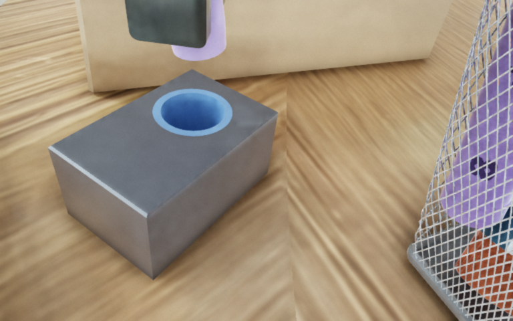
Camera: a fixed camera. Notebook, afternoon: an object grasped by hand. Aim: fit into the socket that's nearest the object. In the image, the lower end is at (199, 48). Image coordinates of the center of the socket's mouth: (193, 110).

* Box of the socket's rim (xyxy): [160, 92, 224, 130]
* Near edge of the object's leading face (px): (199, 61)
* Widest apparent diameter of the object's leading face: 54 px
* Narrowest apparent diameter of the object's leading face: 25 px
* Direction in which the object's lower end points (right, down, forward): [0.05, 0.74, 0.67]
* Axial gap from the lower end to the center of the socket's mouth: 24 mm
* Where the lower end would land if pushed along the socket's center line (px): (198, 111)
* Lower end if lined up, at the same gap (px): (193, 47)
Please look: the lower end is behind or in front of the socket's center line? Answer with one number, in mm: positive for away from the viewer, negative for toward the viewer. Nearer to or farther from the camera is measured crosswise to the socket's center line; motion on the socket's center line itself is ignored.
0
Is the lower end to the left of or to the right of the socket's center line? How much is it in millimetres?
Right, 2 mm
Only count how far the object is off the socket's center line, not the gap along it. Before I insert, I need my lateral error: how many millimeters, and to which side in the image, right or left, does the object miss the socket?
2 mm, right
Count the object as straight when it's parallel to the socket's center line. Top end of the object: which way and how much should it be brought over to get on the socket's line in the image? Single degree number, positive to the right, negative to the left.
9°
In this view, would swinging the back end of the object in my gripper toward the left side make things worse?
Yes
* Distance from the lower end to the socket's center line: 2 mm
